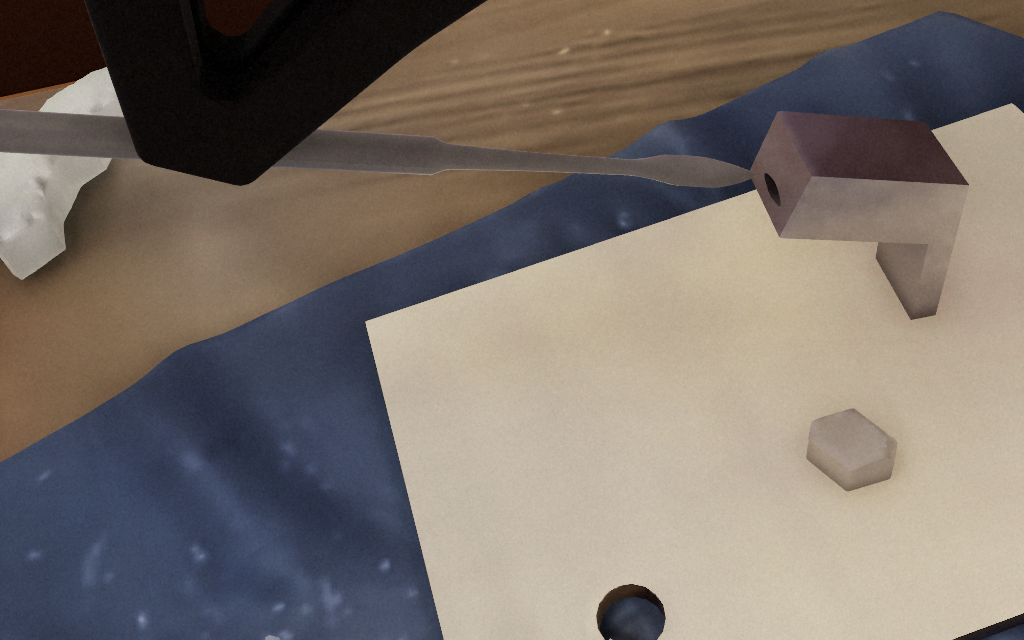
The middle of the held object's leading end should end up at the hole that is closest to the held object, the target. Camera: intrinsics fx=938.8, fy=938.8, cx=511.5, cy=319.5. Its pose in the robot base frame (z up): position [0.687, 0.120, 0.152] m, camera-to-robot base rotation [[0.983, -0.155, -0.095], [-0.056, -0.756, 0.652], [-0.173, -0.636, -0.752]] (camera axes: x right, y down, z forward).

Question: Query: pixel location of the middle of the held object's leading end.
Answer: (755, 174)

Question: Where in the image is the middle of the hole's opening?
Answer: (772, 188)

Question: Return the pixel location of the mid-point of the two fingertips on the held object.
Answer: (195, 155)

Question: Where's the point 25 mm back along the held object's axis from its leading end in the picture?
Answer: (602, 166)

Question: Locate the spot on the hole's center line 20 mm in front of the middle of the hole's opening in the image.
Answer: (659, 182)

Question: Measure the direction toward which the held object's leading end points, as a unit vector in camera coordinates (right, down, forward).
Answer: [0.97, 0.01, 0.24]

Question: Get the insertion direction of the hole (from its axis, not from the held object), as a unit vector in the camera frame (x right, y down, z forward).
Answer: [0.97, 0.02, 0.23]

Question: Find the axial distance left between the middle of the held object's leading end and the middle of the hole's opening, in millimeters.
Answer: 8.0

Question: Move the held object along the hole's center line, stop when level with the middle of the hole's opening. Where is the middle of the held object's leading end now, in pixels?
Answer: (802, 177)

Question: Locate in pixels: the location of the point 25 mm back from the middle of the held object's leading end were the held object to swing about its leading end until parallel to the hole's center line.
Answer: (601, 165)

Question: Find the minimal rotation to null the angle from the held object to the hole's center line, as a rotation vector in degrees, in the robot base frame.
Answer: [0, 0, -1]

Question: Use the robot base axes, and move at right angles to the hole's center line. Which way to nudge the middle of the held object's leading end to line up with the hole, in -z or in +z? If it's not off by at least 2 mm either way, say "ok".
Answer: -z

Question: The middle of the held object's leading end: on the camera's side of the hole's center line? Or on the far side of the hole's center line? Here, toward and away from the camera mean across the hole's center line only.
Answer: camera's side

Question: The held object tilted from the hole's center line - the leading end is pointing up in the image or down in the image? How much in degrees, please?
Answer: 0°

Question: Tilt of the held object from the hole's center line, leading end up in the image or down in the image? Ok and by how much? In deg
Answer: 0°

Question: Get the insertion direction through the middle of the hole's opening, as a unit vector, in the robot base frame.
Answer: [0.93, 0.08, -0.35]

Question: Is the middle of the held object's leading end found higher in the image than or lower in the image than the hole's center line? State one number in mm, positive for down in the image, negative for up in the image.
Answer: -2.1

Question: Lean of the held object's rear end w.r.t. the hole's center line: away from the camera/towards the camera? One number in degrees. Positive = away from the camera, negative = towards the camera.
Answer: -1

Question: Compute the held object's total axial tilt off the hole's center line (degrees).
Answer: 1
